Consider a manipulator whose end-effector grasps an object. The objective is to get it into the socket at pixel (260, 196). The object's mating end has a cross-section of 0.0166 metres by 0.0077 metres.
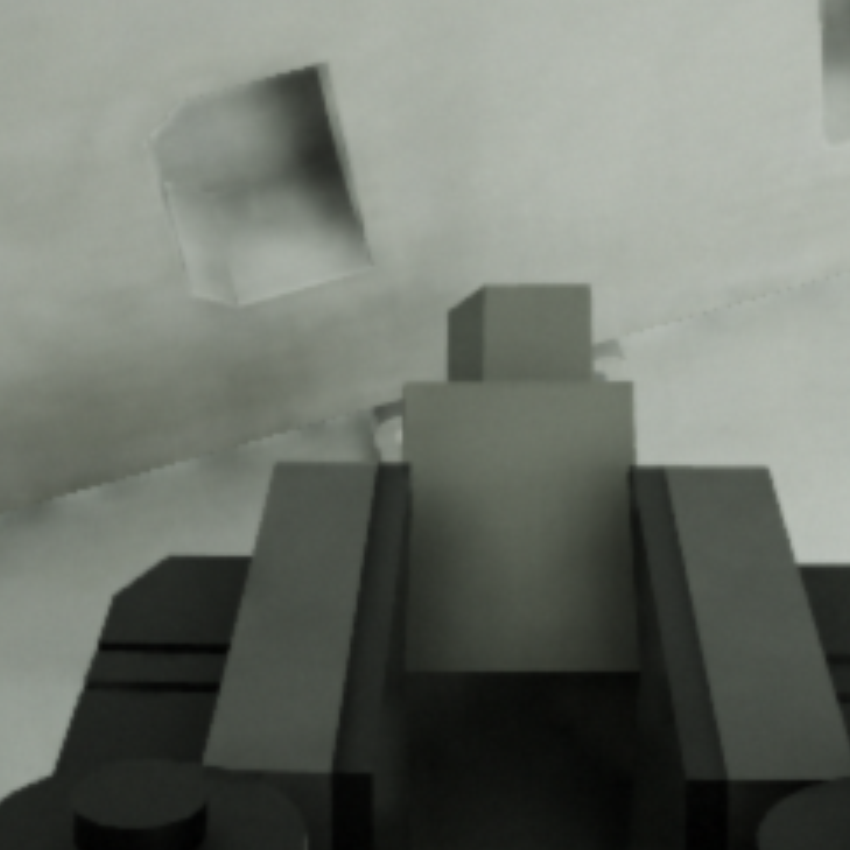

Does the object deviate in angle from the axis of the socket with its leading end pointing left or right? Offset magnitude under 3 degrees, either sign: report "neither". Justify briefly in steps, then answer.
Leading end at (521, 388)
20 mm back along its center line: (522, 690)
If it were straight, that would be at (628, 708)
The difference has a component of 96.2 px left
At about 19.75 px/mm, that's 96.2 / 19.75 = 4.9 mm
Its back end leans asin(4.9 / 20) = 14° that way, so its leading end points right
Answer: Right
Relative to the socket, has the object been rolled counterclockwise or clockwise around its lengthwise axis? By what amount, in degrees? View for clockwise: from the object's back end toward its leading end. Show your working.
Across its leading end, its midline runs from (451, 388) to (591, 388)
Matched to the socket, that would run from (452, 393) to (591, 383)
So it's rolled about 6° clockwise
Answer: 6 degrees clockwise
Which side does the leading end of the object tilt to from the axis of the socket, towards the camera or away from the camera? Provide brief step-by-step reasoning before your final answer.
If it were straight, the object would be seen about 58° from end-on
It's seen about 48° from end-on
Its back end leans 58 - 48 = 10° towards the camera, so its leading end points away from the camera
Answer: Away
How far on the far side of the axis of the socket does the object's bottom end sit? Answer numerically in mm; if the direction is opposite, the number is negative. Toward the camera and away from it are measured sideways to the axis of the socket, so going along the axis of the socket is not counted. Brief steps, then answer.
Leading end at (521, 388), socket at (260, 196)
Gap along the axis ≈ 13.1 mm
Pushed straight in, it lands at (460, 203)
Its miss has a component of 66.0 px away from the camera
Scale that way ≈ 10.36 px/mm
Offset = 66.0 / 10.36 = 6.4 mm
Answer: 6.4
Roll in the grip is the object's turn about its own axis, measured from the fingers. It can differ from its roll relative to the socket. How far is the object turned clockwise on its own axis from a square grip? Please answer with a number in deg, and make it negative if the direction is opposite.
-1
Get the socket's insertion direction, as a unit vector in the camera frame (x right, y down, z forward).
[-0.23, -0.71, 0.67]
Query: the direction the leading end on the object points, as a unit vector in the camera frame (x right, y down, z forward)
[0.04, -0.63, 0.77]
